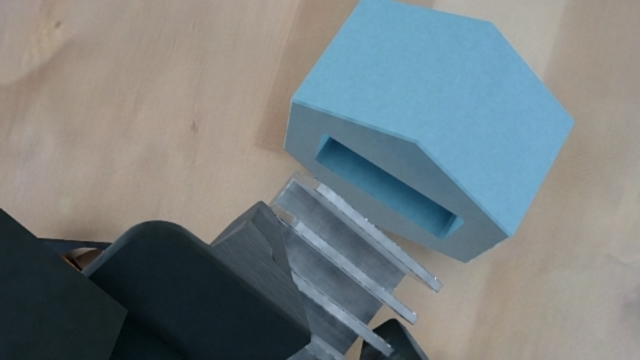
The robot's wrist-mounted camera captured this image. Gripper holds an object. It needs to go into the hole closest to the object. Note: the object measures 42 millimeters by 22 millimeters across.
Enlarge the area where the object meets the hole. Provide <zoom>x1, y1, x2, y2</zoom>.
<zoom>250, 40, 570, 360</zoom>
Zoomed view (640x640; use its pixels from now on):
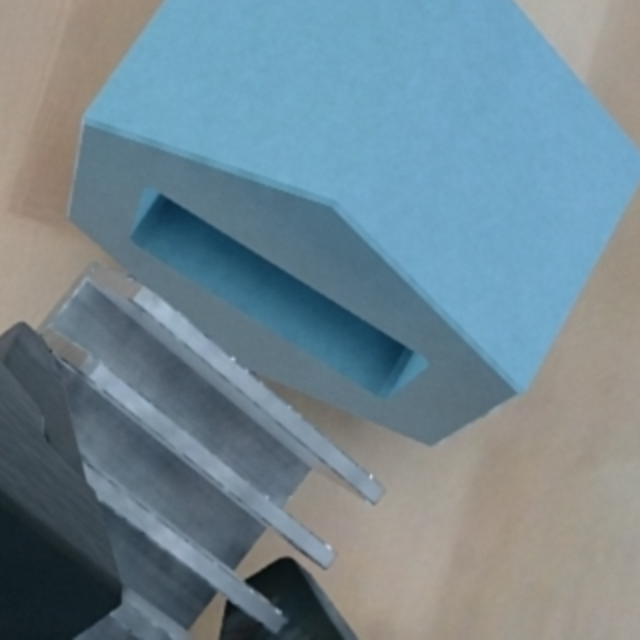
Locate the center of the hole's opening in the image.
[270, 297]
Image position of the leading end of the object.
[238, 373]
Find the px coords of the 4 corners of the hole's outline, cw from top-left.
[145, 183], [432, 362], [384, 401], [128, 240]
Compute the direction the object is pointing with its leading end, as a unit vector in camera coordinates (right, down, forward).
[0.62, -0.78, 0.10]
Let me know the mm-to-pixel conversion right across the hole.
7.4
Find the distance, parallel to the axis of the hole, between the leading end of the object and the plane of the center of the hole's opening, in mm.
15.2 mm
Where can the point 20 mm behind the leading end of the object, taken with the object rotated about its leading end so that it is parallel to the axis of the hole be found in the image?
[153, 510]
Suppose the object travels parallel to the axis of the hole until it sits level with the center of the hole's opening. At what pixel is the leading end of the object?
[298, 276]
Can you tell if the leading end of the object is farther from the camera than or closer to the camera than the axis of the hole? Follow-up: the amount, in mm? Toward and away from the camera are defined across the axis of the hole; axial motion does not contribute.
closer, 12.5 mm
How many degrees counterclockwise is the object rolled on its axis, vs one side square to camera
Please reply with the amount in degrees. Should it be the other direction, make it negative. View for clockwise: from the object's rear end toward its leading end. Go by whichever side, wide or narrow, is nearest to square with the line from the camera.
-27
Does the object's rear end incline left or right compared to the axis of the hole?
left
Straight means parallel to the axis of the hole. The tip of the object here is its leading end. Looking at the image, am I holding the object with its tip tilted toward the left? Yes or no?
No
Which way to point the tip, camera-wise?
Away from the camera.
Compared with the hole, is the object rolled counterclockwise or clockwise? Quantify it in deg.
clockwise, 26 degrees
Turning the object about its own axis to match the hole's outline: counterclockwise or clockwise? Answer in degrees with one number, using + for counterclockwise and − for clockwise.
26
